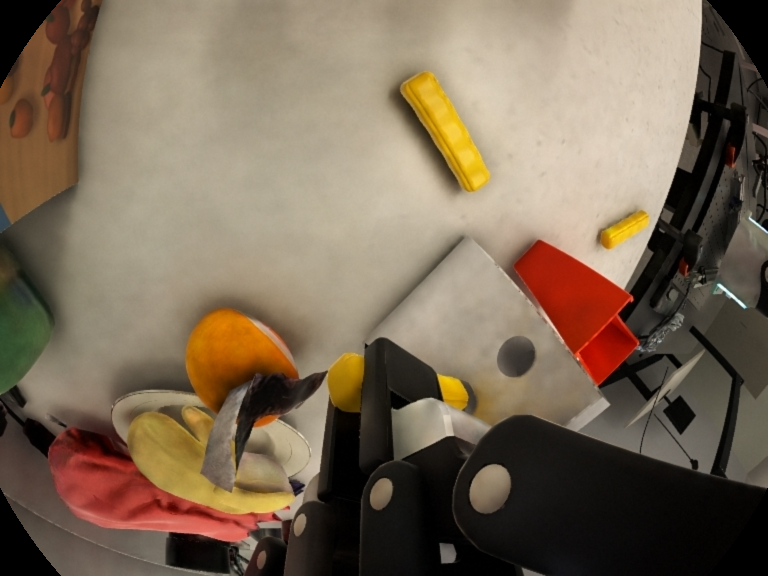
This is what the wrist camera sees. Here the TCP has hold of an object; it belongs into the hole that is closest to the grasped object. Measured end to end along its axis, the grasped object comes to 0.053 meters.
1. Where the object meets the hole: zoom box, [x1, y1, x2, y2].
[410, 350, 510, 450]
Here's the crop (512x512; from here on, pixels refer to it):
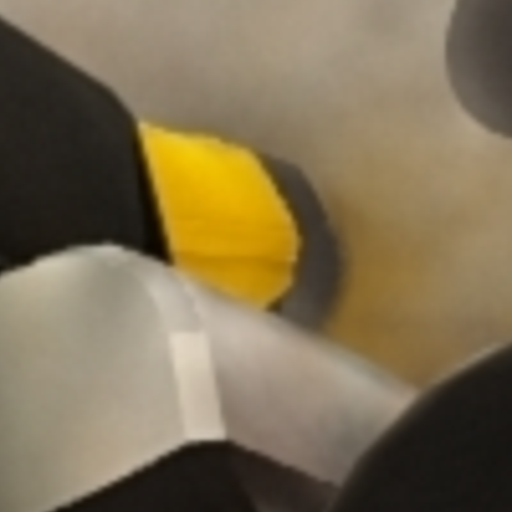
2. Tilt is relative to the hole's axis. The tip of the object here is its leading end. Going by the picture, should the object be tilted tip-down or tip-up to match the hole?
tip-down
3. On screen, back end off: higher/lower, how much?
Lower, 5°
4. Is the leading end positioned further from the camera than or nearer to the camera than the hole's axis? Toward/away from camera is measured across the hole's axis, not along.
Further
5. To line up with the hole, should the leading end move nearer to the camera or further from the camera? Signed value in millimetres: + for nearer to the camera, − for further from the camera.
2
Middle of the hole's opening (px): [245, 265]
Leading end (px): [224, 240]
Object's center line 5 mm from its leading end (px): [188, 236]
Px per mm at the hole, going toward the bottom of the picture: 13.8
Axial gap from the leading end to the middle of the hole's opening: 1 mm
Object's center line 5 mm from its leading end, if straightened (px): [183, 228]
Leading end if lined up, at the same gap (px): [236, 263]
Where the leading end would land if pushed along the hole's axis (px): [233, 243]
